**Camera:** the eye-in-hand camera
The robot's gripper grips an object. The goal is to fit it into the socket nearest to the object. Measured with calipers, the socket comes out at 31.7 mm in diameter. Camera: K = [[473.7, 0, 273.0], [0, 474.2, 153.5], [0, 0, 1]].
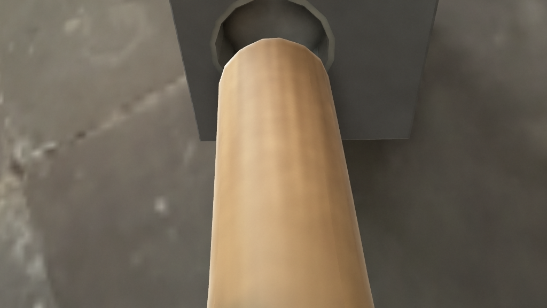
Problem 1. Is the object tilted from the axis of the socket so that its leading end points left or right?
left
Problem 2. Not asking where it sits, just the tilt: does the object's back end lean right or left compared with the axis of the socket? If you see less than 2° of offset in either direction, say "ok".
right
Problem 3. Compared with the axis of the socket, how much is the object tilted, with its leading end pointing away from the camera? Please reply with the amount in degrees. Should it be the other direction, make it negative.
5
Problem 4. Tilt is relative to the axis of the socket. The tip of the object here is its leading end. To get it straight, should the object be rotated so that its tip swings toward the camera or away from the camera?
Toward the camera
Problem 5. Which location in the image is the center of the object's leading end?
(272, 75)
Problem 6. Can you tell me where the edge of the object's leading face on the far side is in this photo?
(270, 111)
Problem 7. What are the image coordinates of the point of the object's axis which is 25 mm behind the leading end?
(279, 134)
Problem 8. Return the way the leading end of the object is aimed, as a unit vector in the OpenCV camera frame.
[-0.07, -0.66, 0.75]
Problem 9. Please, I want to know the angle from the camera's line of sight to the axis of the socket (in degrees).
33
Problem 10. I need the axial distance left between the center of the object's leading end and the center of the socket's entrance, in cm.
1.16
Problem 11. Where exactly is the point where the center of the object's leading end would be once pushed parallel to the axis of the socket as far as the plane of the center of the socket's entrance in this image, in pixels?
(274, 50)
